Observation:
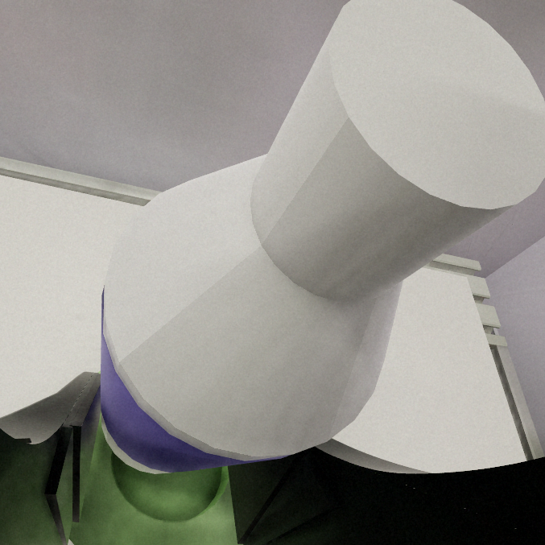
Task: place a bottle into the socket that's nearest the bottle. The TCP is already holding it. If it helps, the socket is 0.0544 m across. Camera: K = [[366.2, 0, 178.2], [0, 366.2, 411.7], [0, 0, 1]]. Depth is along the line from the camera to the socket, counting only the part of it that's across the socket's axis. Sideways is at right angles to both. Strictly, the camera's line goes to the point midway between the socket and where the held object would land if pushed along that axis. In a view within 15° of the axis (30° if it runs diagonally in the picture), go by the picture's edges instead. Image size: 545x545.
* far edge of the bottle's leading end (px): [187, 372]

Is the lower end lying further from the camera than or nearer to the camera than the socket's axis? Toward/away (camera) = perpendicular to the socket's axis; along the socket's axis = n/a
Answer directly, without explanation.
further
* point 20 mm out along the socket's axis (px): [182, 446]
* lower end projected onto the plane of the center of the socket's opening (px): [155, 422]

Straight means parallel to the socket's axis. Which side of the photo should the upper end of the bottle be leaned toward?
The left.

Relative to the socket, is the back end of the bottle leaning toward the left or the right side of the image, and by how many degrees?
Toward the right side, 5 degrees
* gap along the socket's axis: 8 mm
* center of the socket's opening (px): [172, 458]
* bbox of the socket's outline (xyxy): [110, 402, 230, 522]
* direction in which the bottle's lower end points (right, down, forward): [-0.21, 0.19, 0.96]
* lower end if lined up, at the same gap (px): [176, 453]
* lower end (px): [158, 416]

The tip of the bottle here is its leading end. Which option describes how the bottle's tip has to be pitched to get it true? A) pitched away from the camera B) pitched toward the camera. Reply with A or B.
B
